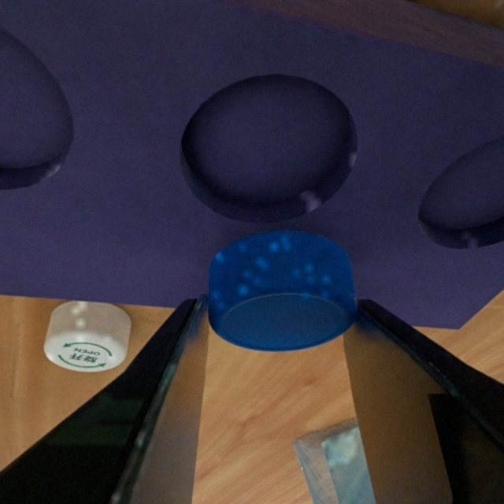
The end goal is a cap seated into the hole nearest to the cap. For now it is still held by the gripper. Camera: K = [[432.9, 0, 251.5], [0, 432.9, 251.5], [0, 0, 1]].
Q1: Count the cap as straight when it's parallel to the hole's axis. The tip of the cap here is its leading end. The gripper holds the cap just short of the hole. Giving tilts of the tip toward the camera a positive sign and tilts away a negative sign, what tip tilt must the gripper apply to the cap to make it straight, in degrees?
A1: -5°

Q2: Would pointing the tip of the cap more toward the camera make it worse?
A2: Yes

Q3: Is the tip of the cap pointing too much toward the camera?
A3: Yes

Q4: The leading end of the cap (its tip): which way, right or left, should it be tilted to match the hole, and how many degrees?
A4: Left, 4°

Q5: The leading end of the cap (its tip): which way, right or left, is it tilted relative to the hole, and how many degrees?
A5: Right, 4°

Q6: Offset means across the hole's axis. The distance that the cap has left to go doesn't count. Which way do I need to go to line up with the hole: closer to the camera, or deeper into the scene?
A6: Closer to the camera.

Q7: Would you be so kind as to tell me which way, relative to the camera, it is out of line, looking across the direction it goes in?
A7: Away from the camera
